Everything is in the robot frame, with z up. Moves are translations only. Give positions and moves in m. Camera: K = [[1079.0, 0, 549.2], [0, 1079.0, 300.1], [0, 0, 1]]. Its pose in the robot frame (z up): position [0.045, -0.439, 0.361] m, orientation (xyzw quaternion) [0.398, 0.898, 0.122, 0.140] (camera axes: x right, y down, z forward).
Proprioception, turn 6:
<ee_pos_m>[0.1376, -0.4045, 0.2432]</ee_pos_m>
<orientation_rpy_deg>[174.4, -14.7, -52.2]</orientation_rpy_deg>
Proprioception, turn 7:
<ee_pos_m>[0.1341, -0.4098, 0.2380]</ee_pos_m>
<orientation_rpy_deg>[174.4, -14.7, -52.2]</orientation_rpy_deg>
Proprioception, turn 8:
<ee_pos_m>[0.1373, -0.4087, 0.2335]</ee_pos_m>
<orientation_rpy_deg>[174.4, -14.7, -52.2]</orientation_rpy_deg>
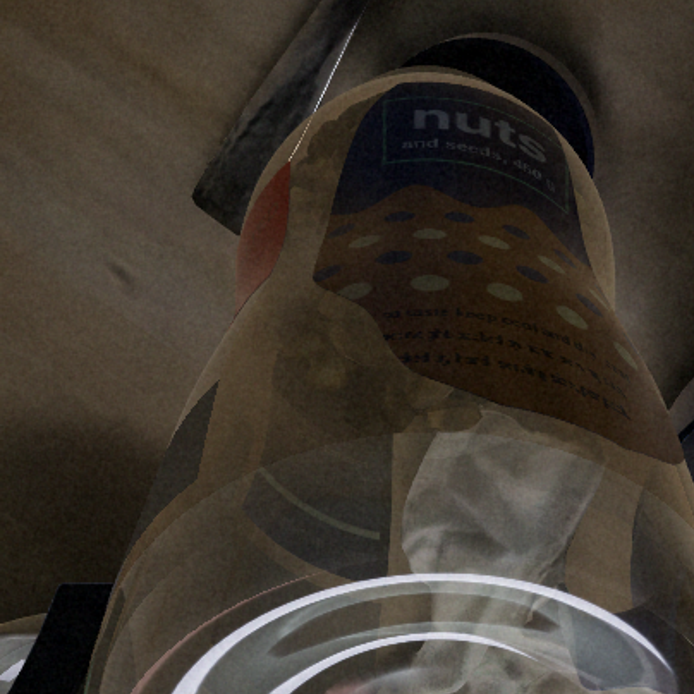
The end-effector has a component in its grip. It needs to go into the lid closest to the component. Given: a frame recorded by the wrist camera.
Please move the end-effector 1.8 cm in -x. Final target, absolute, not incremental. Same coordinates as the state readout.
[0.1193, -0.4087, 0.2335]
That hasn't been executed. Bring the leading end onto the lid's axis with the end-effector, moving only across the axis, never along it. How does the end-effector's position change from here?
[-0.0090, 0.0065, 0.0000]
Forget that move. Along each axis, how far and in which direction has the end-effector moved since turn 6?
[-0.0003, -0.0042, -0.0097]
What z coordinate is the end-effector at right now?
0.2335
